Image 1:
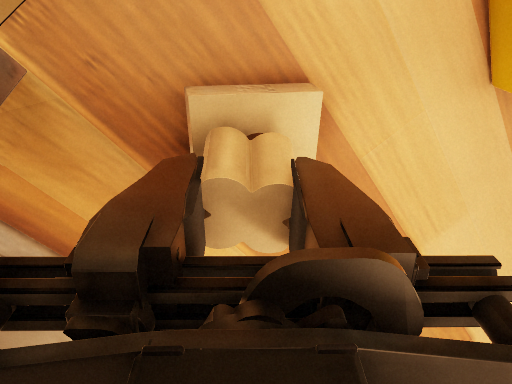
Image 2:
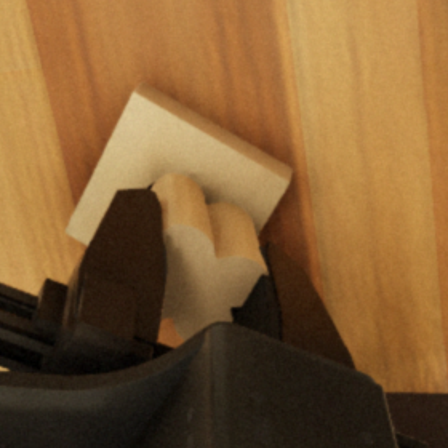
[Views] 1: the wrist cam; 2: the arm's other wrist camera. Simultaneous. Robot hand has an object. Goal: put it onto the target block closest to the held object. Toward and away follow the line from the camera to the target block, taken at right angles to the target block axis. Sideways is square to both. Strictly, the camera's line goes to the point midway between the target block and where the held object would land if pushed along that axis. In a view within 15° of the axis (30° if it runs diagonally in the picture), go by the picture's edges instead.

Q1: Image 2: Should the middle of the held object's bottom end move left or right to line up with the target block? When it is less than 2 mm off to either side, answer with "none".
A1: Left

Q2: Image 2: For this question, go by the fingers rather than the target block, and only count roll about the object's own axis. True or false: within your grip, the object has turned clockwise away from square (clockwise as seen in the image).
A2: True

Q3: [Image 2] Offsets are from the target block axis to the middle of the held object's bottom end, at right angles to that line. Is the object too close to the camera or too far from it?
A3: Too far

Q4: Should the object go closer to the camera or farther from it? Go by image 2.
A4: Closer

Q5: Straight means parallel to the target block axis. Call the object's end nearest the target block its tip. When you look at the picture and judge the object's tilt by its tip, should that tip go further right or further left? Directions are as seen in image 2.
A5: The tip should go further right.

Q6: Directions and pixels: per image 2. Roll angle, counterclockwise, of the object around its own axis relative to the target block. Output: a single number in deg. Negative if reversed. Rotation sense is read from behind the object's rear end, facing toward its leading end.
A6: -7

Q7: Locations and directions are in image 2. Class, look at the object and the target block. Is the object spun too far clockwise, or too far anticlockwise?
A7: clockwise
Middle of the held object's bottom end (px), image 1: [246, 163]
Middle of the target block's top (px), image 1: [257, 156]
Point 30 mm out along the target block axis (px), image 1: [288, 206]
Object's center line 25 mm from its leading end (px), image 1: [247, 215]
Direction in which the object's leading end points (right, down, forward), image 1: [-0.03, -0.61, 0.79]
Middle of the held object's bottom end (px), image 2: [185, 231]
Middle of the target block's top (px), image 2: [172, 210]
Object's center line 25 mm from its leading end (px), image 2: [193, 285]
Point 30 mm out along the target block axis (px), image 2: [143, 265]
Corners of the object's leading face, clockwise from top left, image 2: [167, 164], [260, 218], [202, 294], [111, 244]
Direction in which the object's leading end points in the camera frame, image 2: [-0.03, -0.44, 0.90]
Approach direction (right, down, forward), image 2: [0.23, -0.39, 0.89]
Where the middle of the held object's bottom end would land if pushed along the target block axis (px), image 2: [189, 222]
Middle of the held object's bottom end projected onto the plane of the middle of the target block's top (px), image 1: [242, 156]
